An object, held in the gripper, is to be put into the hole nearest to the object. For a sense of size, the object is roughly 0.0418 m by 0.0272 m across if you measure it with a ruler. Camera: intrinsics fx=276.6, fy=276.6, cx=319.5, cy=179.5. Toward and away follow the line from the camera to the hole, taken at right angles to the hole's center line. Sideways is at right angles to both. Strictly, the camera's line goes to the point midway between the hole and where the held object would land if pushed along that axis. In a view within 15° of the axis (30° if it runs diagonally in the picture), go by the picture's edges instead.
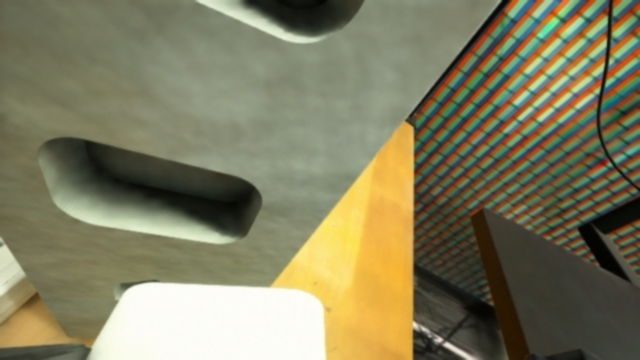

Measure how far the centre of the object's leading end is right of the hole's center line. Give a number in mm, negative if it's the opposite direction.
+21.0
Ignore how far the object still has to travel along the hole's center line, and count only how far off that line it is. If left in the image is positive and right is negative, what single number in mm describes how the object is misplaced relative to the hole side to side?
-21.0 mm
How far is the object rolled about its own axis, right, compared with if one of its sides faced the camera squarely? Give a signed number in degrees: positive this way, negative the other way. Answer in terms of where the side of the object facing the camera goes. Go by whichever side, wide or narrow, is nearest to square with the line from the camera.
-10.2
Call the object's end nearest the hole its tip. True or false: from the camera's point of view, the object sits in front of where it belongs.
False
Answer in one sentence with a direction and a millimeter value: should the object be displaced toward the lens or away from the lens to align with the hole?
It should be displaced 4.0 mm toward the lens.
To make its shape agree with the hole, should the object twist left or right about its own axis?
right
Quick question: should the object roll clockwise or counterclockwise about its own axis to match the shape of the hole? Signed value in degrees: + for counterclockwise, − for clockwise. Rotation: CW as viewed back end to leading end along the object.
-17.1
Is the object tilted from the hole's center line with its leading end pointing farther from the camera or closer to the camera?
farther
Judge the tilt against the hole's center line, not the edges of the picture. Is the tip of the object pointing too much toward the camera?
No
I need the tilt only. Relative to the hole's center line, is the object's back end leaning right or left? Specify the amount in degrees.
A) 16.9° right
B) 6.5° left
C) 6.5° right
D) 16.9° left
B
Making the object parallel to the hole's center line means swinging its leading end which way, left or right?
left
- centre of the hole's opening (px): [162, 202]
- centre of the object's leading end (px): [228, 320]
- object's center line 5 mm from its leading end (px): [223, 343]
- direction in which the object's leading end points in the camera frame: [-0.03, -0.59, 0.81]
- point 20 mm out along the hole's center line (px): [130, 280]
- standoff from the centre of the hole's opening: 25.1 mm
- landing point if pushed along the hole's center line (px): [242, 226]
